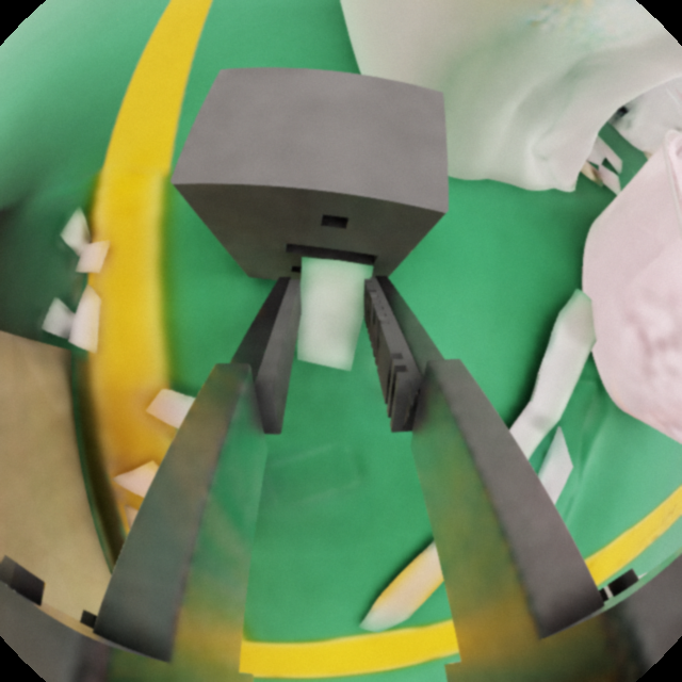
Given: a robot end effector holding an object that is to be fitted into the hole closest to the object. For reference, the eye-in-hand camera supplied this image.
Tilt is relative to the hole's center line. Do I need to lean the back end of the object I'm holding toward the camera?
Yes.
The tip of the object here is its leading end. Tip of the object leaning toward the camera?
Yes
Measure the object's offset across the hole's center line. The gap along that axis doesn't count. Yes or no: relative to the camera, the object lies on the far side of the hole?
Yes
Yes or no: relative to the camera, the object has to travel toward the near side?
Yes
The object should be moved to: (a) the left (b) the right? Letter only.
a
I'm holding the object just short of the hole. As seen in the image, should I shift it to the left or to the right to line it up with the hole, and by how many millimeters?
To the left, 3 mm
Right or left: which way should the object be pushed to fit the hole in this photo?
It should be pushed to the left.
